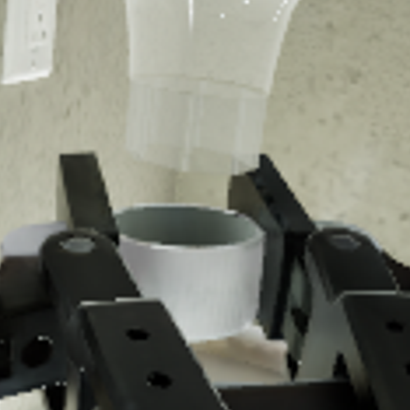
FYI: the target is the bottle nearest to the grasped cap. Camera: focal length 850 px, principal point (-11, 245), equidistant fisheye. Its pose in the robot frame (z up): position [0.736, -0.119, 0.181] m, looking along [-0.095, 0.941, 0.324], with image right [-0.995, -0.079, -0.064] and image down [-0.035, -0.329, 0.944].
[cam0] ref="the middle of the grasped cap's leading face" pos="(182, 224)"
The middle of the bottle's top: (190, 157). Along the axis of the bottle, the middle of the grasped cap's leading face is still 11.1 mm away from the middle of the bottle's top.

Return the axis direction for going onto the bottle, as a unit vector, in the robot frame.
[0.00, 0.00, -1.00]
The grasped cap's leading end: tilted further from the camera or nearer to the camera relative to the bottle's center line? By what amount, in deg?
0.0°
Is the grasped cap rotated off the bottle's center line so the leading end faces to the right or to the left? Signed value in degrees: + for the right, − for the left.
-4.4
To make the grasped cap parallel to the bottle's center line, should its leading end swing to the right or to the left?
right
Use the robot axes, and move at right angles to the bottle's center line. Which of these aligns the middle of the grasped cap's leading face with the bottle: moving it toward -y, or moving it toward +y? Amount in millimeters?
6.2 mm +y
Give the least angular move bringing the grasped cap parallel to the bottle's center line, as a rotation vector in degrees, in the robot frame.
[-1, 4, 0]
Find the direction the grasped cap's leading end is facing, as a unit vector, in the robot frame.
[0.07, 0.02, -1.00]
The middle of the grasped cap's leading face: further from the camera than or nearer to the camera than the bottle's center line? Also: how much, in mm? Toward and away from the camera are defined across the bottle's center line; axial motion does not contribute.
Hard to tell from this view: probably between 14.0 mm nearer and 0.0 mm. A closer look or another angle would help.
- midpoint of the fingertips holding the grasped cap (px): (160, 194)
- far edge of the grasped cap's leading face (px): (185, 203)
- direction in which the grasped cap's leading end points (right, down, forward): [-0.01, -0.95, -0.31]
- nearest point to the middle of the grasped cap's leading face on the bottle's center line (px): (182, 215)
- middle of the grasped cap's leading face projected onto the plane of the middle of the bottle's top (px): (190, 165)
